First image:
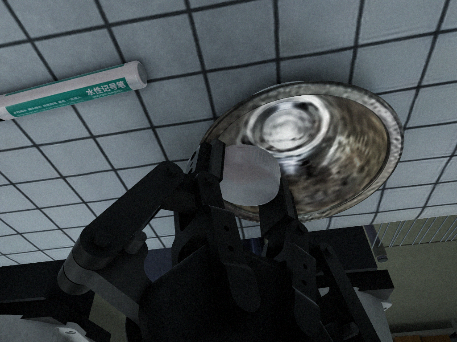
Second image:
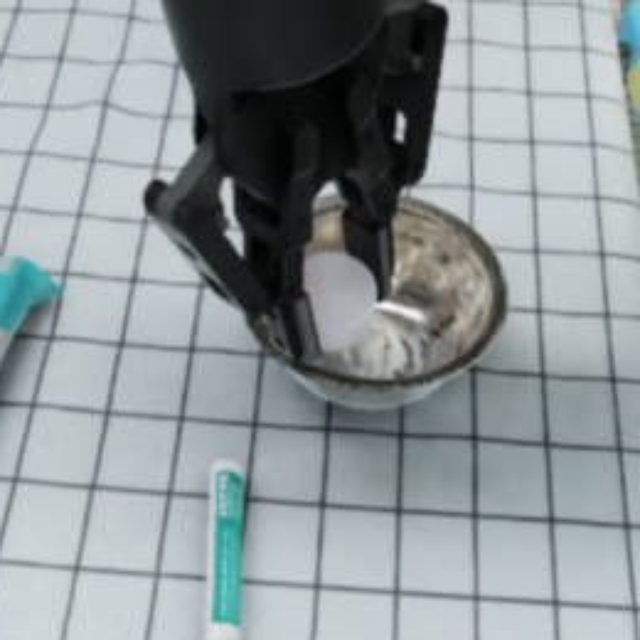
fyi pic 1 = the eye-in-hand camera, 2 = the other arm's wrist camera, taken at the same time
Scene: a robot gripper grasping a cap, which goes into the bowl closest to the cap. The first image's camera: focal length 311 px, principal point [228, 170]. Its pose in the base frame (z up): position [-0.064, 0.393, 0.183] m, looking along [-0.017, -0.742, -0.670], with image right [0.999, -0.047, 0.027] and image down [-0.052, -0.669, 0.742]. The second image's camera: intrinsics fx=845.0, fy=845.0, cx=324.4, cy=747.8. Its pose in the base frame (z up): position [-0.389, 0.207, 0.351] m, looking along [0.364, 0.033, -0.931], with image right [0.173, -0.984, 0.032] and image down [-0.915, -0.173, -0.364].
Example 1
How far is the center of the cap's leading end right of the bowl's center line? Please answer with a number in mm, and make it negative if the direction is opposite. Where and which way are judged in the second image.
-20.0
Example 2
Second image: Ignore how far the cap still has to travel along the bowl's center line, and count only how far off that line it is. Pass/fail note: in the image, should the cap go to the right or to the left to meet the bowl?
To the right
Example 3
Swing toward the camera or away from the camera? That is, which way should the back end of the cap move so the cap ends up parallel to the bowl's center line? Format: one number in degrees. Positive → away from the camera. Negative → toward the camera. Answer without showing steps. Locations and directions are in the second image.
12
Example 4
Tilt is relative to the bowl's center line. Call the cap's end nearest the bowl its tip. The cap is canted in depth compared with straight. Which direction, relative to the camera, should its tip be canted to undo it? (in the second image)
Toward the camera
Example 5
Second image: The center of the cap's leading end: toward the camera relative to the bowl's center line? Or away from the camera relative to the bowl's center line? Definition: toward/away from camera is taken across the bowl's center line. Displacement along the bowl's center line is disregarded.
Toward
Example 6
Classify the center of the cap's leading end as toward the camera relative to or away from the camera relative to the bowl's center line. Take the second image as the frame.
Toward
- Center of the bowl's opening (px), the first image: [294, 171]
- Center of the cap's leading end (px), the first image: [246, 168]
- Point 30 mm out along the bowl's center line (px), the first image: [302, 208]
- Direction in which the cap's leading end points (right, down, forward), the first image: [0.18, -0.75, 0.64]
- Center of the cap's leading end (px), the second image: [330, 312]
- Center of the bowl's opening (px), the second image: [374, 286]
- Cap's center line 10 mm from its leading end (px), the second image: [331, 297]
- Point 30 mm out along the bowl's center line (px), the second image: [379, 230]
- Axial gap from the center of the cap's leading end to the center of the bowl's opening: 10.0 mm
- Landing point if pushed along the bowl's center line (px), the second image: [329, 329]
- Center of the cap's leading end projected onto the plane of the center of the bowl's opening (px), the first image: [245, 156]
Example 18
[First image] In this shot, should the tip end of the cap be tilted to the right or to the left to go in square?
It should be tilted to the left.
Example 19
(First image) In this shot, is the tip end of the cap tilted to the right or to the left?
It's tilted to the right.
